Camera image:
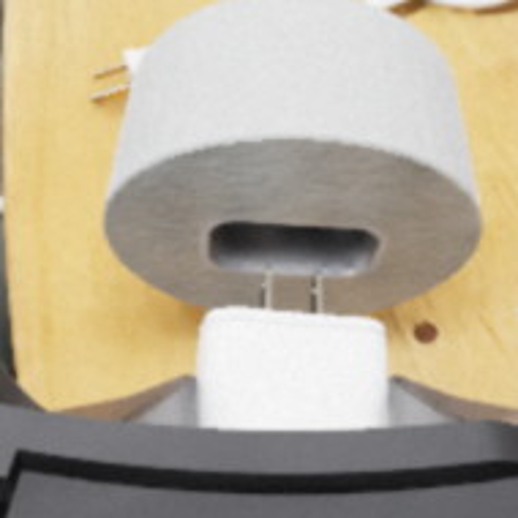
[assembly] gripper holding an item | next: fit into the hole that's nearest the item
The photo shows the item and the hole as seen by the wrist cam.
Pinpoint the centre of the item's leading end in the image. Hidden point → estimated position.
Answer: (291, 272)

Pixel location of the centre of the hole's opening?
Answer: (292, 251)

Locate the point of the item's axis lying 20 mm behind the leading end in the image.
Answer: (291, 346)

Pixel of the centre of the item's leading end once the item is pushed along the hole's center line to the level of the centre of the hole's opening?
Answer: (292, 237)

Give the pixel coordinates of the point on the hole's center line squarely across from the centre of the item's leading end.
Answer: (291, 285)

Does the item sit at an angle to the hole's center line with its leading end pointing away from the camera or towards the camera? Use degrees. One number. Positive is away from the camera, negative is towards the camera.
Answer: -1

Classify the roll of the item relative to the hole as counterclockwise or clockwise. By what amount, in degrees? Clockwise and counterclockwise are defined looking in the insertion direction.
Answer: 8° clockwise

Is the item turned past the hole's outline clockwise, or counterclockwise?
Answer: clockwise

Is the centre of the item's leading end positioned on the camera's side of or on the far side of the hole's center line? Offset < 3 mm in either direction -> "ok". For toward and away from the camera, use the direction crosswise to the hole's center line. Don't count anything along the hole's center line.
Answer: camera's side

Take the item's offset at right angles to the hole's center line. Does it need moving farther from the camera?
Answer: Yes.

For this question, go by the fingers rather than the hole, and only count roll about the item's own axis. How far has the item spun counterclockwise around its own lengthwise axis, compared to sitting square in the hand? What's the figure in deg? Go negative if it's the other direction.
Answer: -13

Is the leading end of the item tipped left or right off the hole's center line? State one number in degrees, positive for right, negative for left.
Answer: 0

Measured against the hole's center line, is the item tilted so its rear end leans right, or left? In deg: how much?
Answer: 0°

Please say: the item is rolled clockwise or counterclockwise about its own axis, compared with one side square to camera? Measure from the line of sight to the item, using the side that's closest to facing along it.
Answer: clockwise

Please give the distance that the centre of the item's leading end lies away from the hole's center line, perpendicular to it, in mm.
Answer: 7.8
